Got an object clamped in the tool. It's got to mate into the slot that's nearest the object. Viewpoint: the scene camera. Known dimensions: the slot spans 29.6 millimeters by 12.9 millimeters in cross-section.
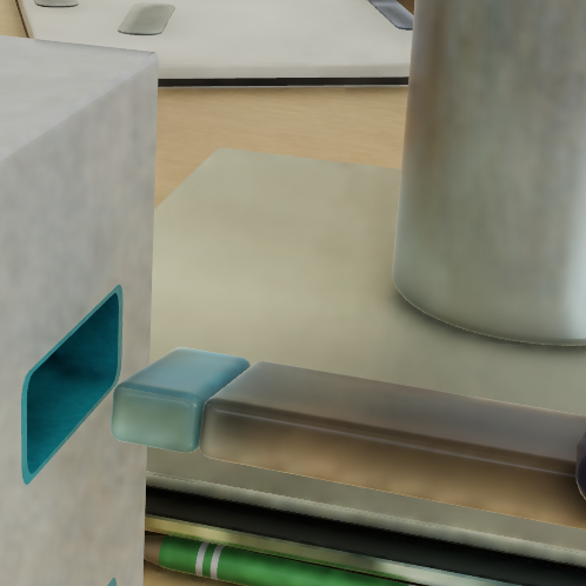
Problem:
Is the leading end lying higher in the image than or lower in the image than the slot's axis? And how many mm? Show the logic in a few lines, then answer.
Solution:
Leading end at (141, 389), slot at (75, 379)
Gap along the axis ≈ 8.5 mm
Pushed straight in, it lands at (75, 377)
Its miss has a component of 1.2 px up in the image
Scale that way ≈ 8.22 px/mm
Offset = 1.2 / 8.22 = 0.1 mm
Final answer: higher, 0.1 mm

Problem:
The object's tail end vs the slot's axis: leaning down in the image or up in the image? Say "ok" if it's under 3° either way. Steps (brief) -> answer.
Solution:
Leading end at (141, 389)
50 mm back along its center line: (567, 466)
If it were straight, that would be at (567, 464)
The difference has a component of 1.3 px down in the image
At about 9.04 px/mm, that's 1.3 / 9.04 = 0.1 mm
Its tail end leans asin(0.1 / 50) = 0° that way
Final answer: ok

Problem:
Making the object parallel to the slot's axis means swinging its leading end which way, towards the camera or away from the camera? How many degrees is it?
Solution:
0°

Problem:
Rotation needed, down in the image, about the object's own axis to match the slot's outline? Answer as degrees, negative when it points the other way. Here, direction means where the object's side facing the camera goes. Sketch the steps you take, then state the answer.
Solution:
Across its leading end, its midline runs from (138, 417) to (144, 361)
Matched to the slot, that would run from (140, 415) to (142, 363)
So it's rolled about 11° up in the image
Final answer: +11

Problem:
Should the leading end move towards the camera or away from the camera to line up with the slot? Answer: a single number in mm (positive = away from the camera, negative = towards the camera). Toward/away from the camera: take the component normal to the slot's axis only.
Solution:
+0.1
